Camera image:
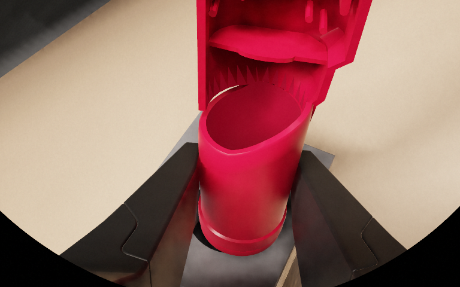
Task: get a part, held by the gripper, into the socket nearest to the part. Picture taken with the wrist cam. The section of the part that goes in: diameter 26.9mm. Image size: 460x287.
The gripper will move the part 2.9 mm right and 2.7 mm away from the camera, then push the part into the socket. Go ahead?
No. That move goes the wrong way. Shift the part 2.9 mm left and 2.7 mm away from the camera. Then slide it straight in.

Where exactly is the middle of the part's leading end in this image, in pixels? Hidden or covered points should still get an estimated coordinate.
(241, 220)

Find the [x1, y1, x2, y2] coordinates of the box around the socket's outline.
[187, 177, 276, 253]

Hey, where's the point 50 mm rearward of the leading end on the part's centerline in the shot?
(254, 110)

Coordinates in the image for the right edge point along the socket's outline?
(276, 215)

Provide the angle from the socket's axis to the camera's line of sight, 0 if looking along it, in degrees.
31.0 degrees

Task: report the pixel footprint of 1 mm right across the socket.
3.1

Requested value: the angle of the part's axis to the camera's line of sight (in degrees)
30.7 degrees

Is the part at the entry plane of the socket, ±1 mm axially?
yes

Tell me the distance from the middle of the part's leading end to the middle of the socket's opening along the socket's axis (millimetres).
0.6 mm

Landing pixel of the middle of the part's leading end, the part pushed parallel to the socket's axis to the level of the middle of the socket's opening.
(241, 221)
